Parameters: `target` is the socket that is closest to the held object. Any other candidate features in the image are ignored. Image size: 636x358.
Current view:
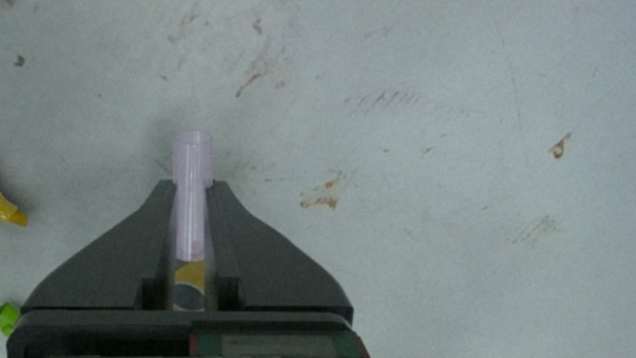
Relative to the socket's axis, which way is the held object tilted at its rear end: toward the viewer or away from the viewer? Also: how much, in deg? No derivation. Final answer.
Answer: Toward, 4.5°
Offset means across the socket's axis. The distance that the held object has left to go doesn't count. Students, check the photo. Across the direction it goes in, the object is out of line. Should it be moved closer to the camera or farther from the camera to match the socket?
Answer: Farther
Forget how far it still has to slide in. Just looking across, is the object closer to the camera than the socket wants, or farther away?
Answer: closer
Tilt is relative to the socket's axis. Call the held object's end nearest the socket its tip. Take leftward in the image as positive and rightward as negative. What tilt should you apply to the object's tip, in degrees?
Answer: 16.8°
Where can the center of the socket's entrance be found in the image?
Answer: (187, 296)
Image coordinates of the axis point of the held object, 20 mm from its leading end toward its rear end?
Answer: (192, 196)
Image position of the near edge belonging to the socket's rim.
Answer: (182, 308)
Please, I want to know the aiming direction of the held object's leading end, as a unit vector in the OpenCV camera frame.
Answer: [-0.03, 0.90, 0.44]
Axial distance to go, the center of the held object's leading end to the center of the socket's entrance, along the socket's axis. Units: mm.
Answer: 19.7 mm
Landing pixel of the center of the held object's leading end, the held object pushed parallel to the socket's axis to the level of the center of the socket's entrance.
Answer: (174, 296)
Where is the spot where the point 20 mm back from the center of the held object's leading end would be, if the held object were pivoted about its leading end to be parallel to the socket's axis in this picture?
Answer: (211, 199)
